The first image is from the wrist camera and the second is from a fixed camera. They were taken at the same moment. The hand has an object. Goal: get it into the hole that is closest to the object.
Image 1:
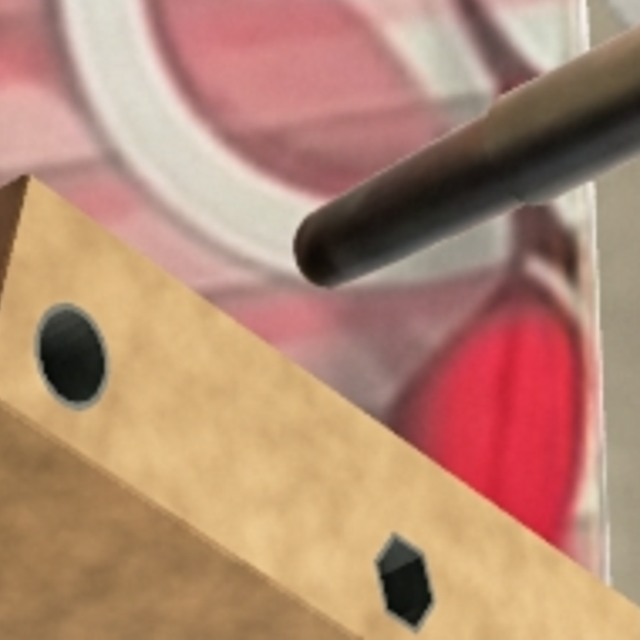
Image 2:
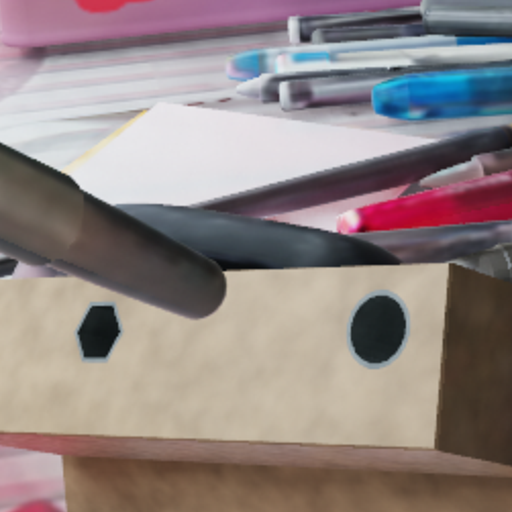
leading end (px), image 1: (314, 254)
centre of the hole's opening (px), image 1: (72, 356)
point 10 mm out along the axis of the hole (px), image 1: (153, 313)
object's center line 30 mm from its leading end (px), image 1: (559, 131)
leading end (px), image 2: (207, 292)
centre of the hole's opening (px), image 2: (377, 329)
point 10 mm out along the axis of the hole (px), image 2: (325, 314)
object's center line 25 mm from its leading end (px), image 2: (52, 221)
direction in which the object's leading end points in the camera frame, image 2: [0.53, 0.38, 0.76]
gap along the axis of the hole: 26.1 mm
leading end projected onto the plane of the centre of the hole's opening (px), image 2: (355, 333)
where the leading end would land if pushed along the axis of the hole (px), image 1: (98, 367)

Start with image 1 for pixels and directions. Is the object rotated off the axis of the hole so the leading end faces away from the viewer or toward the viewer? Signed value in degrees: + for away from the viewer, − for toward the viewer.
+7

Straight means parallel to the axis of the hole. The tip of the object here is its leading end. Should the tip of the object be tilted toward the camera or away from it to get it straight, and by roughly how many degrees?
Toward the camera, 7°

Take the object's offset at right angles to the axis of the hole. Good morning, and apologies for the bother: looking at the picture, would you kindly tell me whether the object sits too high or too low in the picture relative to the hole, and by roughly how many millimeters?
Too low, by 1.9 mm

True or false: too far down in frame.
True

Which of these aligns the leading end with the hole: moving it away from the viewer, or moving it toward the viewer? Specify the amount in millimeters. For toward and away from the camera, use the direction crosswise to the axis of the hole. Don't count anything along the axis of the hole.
toward, 2.6 mm

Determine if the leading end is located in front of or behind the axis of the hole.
behind

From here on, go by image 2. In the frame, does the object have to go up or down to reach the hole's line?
It has to go up in the frame.

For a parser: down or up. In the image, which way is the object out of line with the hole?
down
